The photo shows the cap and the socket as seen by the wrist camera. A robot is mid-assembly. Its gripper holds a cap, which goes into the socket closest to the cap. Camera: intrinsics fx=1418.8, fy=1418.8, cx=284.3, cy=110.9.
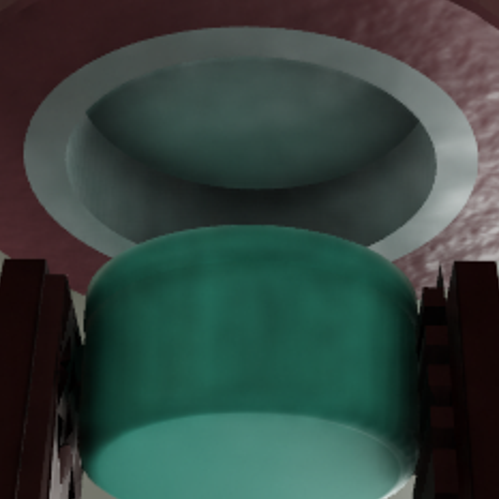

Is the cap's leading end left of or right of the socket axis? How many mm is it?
Right, 0.3 mm
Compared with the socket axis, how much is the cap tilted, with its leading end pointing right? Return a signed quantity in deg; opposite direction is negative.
0
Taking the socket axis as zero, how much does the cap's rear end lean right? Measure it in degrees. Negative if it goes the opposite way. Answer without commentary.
0
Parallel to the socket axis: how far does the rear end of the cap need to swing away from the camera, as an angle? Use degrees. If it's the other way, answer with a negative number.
-2
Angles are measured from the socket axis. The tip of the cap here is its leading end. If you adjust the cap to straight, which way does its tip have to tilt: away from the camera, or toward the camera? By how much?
Away from the camera, 2 degrees
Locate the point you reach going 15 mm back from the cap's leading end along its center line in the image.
(249, 451)
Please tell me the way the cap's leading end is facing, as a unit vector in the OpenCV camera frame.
[0.00, -0.82, 0.57]
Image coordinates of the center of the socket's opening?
(251, 173)
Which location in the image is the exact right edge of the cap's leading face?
(416, 311)
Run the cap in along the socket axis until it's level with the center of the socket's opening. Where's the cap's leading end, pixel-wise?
(253, 234)
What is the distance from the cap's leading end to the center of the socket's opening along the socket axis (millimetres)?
8.8 mm
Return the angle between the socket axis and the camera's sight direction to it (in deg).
55 deg
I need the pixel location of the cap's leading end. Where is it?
(251, 308)
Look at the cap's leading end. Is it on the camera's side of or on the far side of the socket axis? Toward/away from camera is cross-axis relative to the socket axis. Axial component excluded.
Far side
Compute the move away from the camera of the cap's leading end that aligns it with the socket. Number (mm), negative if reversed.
-11.1
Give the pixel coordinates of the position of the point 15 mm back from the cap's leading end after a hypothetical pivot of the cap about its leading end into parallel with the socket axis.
(248, 449)
